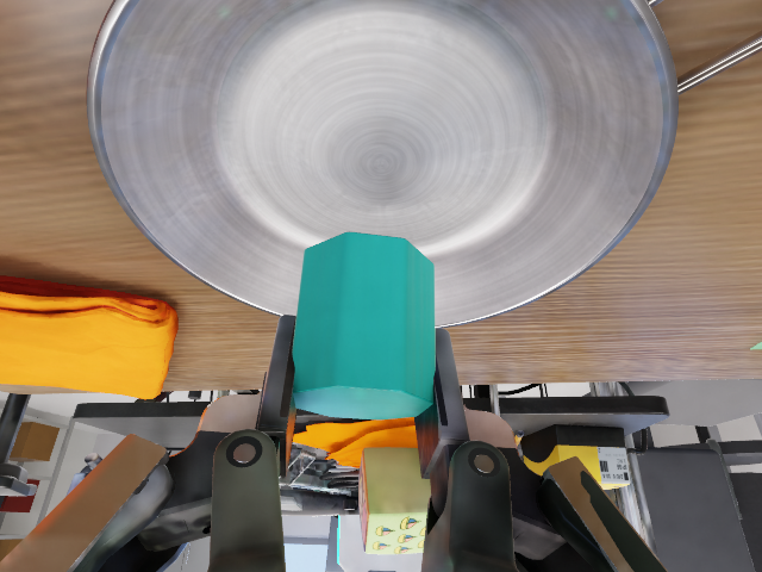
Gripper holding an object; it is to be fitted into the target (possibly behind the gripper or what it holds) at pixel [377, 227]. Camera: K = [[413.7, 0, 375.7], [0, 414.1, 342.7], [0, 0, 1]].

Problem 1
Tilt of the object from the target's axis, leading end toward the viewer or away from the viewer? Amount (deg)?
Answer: Toward, 3°
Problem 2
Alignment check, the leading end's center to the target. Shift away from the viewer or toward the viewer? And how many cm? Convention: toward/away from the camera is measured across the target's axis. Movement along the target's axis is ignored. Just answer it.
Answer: Toward, 1.16 cm
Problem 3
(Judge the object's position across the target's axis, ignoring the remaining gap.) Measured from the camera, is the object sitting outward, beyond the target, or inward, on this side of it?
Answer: Outward
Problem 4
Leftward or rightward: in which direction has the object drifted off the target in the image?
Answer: Leftward
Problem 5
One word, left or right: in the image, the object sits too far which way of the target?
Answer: left
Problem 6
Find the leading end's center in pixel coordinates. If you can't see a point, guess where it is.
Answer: (367, 271)
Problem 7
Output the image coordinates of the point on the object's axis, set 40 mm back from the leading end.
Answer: (360, 405)
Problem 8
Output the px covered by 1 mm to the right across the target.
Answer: 3.6
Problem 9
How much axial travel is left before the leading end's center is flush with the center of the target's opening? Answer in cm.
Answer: 0.67 cm
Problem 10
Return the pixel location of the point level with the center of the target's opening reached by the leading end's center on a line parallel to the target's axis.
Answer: (368, 252)
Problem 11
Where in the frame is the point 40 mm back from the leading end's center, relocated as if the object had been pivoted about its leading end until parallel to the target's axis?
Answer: (362, 403)
